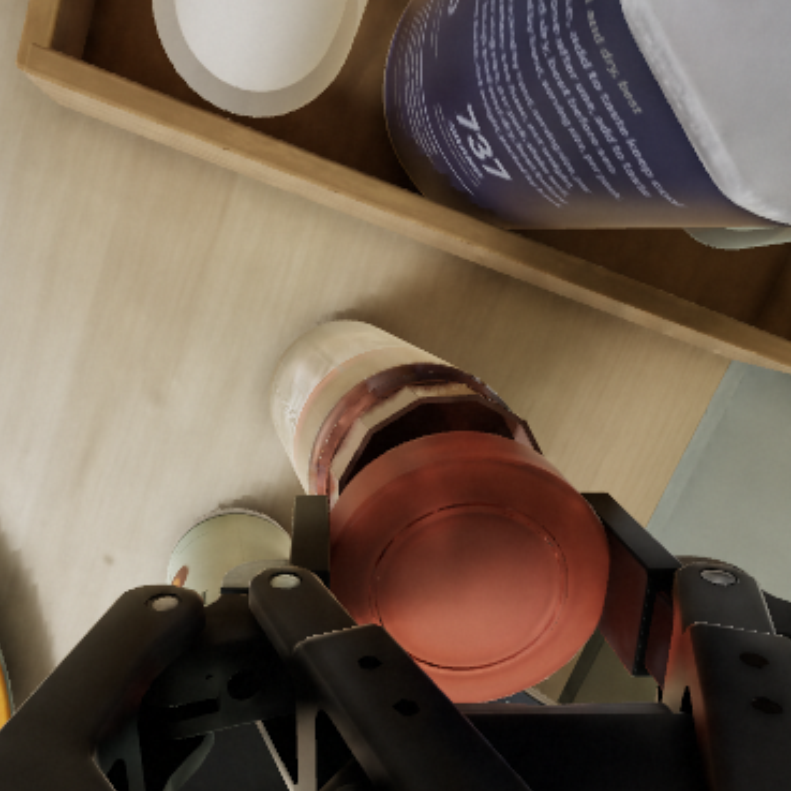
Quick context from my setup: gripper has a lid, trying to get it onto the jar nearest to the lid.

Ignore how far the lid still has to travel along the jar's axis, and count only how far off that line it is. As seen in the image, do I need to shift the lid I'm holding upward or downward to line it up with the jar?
upward
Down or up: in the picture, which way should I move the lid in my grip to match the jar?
up
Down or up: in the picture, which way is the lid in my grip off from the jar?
down
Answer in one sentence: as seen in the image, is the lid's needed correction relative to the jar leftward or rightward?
Its needed correction is rightward.
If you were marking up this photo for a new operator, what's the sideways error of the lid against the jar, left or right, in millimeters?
Left, 1.8 mm
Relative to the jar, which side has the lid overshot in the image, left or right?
Left
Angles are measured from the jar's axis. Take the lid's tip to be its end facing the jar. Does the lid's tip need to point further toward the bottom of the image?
Yes
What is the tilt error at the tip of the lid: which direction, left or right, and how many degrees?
Right, 8.0°
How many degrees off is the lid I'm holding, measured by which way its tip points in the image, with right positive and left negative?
8.0°
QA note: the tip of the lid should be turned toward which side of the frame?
Left
